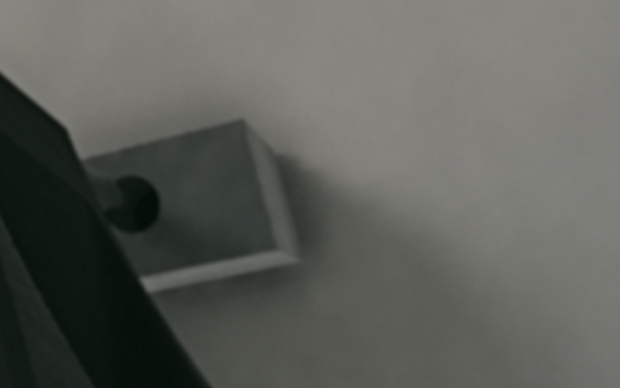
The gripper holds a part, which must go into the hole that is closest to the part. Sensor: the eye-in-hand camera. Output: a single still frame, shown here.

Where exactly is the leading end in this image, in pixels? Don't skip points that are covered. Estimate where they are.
(117, 197)
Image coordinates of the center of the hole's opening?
(131, 204)
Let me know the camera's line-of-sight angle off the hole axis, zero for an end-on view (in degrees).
16°
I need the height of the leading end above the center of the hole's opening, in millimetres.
2.7 mm
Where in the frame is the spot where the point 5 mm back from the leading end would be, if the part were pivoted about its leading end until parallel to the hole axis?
(108, 194)
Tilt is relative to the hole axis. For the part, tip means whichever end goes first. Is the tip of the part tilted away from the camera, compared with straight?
No
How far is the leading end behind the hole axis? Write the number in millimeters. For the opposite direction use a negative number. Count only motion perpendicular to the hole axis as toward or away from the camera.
1.6
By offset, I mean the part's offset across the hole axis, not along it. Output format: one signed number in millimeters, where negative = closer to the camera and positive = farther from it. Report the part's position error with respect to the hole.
1.6
